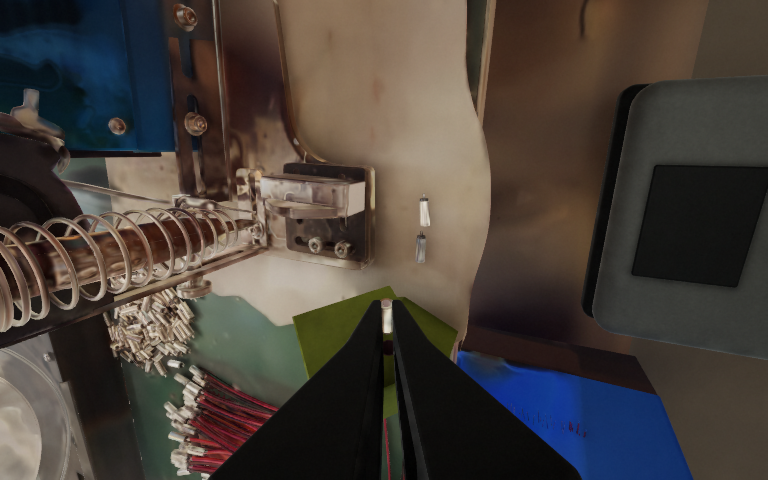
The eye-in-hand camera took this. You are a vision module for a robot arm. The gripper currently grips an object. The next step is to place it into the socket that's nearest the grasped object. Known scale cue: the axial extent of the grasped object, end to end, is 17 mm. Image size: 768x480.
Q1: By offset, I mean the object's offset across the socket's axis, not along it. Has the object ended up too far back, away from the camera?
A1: No

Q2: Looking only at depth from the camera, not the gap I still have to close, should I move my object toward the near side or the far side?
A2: Toward the far side.

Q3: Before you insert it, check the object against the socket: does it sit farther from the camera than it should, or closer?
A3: Closer
